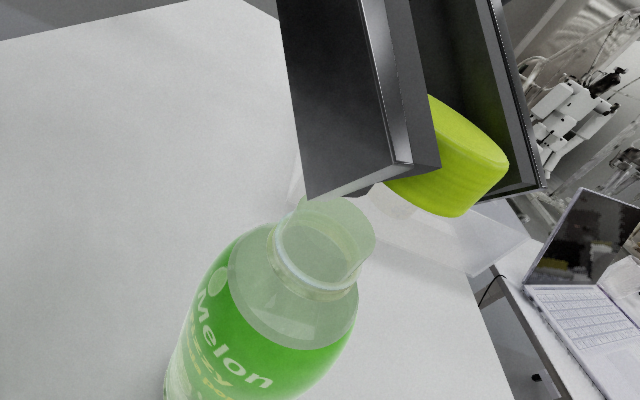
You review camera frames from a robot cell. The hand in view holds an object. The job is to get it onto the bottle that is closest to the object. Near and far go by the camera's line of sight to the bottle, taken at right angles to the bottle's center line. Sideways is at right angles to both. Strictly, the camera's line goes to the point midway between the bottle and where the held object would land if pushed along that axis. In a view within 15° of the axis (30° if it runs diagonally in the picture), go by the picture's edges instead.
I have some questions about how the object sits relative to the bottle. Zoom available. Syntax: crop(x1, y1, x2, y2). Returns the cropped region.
crop(220, 70, 510, 360)
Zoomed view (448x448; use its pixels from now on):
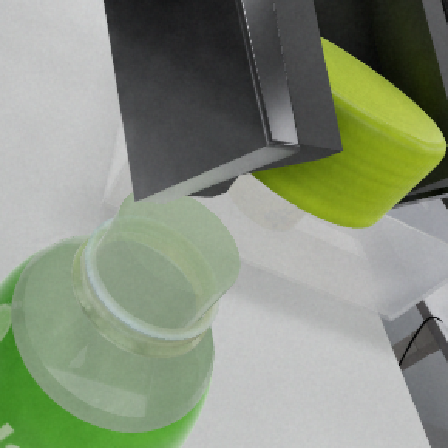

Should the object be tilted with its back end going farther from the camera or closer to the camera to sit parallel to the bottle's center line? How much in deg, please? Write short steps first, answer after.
Lower end at (292, 149)
10 mm back along its center line: (338, 93)
If it were straight, that would be at (338, 94)
The difference has a component of 0.4 px farther from the camera
At about 1.83 px/mm, that's 0.4 / 1.83 = 0.2 mm
Its back end leans asin(0.2 / 10) = 1° that way, so its lower end points closer to the camera
Answer: Closer, 1°

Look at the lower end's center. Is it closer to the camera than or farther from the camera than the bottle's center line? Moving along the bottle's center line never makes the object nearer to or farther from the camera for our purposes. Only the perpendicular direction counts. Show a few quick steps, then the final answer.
Lower end at (292, 149), bottle at (182, 235)
Gap along the axis ≈ 26.7 mm
Pushed straight on, it lands at (202, 258)
Its miss has a component of 5.1 px closer to the camera
Scale that way ≈ 3.35 px/mm
Offset = 5.1 / 3.35 = 1.5 mm
Answer: Closer

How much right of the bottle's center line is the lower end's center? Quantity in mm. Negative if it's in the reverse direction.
5.5

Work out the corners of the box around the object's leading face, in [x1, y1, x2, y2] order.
[202, 87, 380, 228]

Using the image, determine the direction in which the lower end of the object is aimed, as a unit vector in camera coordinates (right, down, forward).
[-0.44, 0.69, 0.58]
